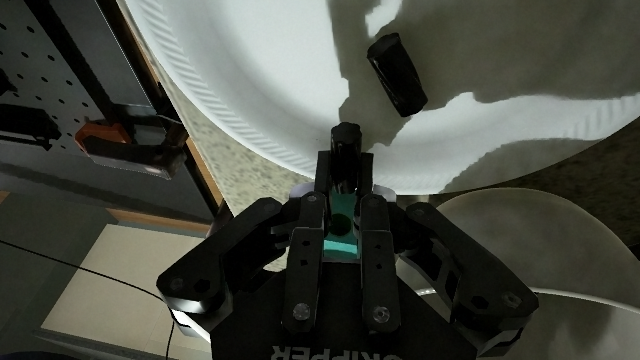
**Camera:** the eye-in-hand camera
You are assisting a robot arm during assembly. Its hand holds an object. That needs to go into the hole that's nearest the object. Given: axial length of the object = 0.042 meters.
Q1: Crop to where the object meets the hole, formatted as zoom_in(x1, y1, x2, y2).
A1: zoom_in(260, 120, 420, 280)
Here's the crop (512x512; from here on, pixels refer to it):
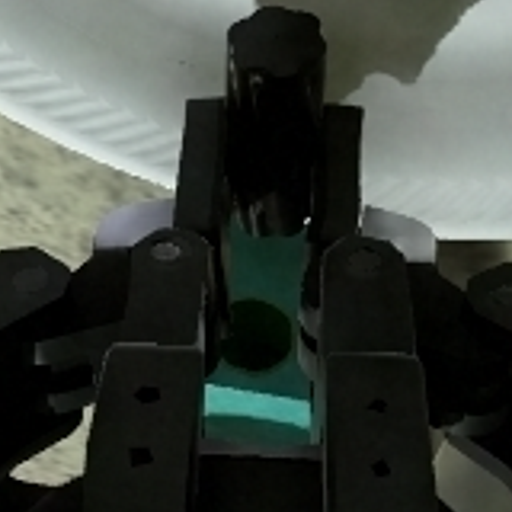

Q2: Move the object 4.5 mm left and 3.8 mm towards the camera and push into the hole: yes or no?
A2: No. Tilt the object's tail end 4° towards the camera, pivoting on its leading end. Then make that move, and guide it straight in.

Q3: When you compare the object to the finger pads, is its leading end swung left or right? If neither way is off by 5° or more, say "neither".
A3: neither
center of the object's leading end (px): x=271, y=209
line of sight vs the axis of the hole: 30°
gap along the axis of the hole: 37.9 mm
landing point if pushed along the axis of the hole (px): x=274, y=317
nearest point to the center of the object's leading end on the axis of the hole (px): x=247, y=227
